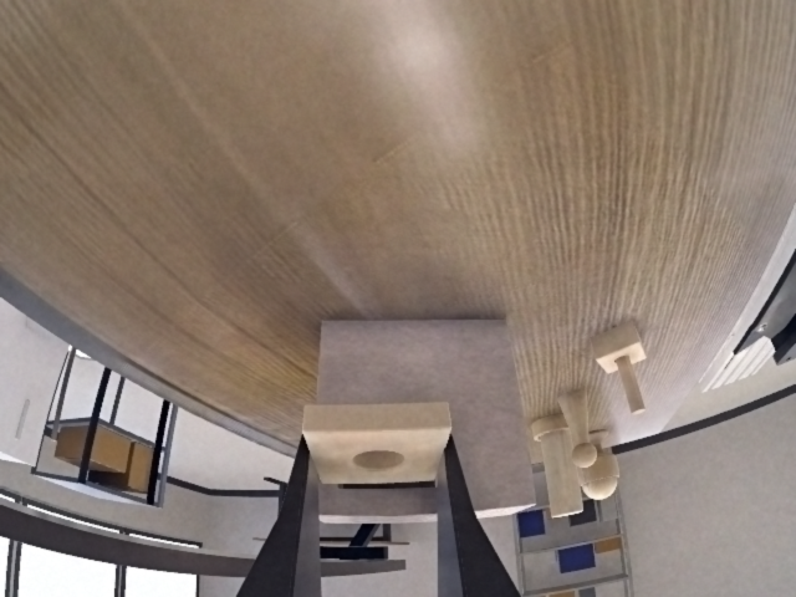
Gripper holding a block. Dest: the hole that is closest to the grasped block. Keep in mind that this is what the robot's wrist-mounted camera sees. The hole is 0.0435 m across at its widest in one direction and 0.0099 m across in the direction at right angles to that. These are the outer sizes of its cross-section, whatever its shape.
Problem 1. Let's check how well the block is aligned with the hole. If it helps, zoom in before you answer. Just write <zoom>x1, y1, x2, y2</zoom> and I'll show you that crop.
<zoom>250, 320, 490, 560</zoom>
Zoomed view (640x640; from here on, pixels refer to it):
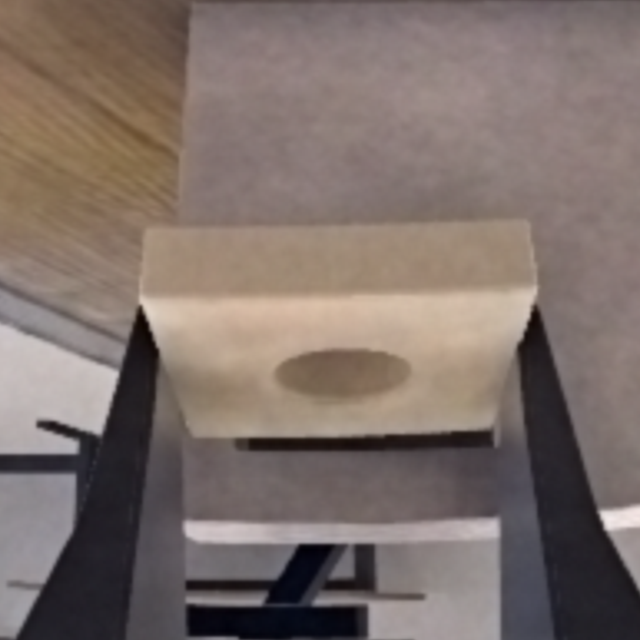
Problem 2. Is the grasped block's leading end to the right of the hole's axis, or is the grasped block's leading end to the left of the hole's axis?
left
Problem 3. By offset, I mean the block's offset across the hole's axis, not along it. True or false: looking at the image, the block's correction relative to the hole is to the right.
True
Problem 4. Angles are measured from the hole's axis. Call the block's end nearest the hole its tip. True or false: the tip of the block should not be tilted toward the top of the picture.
False
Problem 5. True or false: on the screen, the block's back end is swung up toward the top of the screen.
True
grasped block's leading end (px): (340, 408)
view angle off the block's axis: 21 degrees
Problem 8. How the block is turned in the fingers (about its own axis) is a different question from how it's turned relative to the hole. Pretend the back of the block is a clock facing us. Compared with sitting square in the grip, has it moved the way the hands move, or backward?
It has moved backward, 2°.
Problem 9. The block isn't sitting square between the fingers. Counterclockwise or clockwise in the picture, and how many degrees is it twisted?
Counterclockwise, 2°
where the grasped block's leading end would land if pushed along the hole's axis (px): (341, 425)
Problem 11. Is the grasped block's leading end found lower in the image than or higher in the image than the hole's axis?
lower
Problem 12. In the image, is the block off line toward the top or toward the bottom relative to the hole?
Toward the bottom
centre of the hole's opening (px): (375, 419)
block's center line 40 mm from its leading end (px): (341, 282)
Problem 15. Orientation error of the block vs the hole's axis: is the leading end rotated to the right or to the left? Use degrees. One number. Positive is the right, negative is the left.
0
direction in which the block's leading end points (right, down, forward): [-0.04, 0.71, 0.71]
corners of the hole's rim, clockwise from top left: (234, 389), (513, 384), (518, 445), (233, 450)
